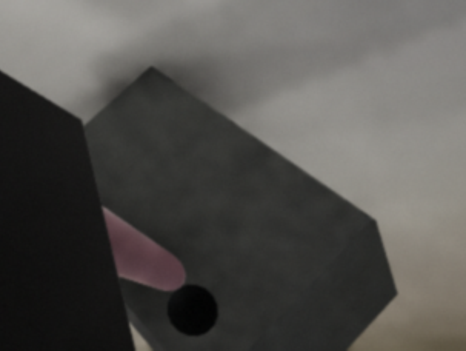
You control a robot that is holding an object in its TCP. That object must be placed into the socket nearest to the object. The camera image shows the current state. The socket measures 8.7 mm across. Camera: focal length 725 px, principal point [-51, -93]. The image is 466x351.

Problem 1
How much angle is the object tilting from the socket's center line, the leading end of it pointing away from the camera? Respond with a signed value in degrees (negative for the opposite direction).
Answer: 5
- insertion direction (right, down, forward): [0.45, 0.75, 0.49]
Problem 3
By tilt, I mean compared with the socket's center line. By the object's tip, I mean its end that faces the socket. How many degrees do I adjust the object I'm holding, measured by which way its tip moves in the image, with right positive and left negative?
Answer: -18°
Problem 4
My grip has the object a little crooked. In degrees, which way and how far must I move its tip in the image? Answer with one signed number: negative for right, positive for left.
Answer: 18°
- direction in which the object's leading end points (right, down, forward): [0.67, 0.52, 0.53]
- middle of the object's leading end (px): [175, 276]
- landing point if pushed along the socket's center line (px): [194, 308]
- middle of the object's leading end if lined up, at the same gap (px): [173, 278]
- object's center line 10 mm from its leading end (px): [144, 260]
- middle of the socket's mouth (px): [192, 309]
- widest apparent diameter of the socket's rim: 53 px
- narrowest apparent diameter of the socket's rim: 49 px
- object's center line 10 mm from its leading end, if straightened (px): [157, 245]
